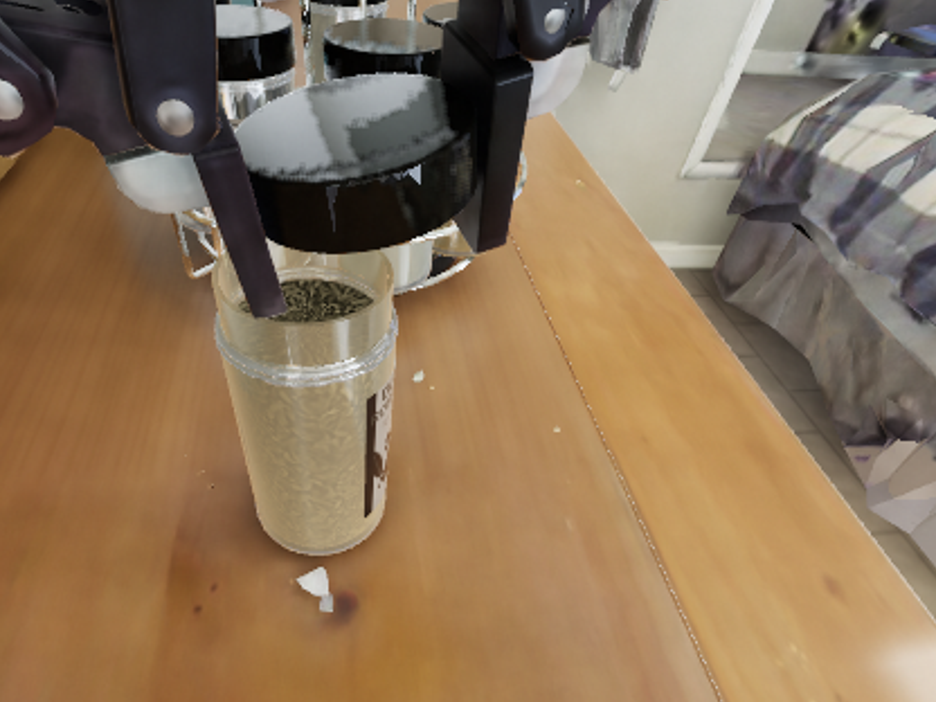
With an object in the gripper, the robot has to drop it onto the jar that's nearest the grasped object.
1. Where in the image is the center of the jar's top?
[304, 271]

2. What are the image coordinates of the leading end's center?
[362, 188]

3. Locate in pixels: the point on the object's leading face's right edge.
[476, 170]

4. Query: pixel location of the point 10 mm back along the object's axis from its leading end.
[352, 135]

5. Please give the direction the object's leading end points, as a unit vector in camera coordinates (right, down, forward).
[0.12, 0.63, 0.77]

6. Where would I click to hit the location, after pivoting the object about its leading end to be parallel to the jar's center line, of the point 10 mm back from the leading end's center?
[362, 134]

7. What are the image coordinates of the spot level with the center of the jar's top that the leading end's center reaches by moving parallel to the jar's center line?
[361, 275]

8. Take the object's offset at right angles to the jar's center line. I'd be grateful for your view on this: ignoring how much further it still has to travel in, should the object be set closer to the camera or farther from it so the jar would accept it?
farther

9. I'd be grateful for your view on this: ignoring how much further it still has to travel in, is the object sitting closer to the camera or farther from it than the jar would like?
closer

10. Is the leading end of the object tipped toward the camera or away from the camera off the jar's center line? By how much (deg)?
1° away

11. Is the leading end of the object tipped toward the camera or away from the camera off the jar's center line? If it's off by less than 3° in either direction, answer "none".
none

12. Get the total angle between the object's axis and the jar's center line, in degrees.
11
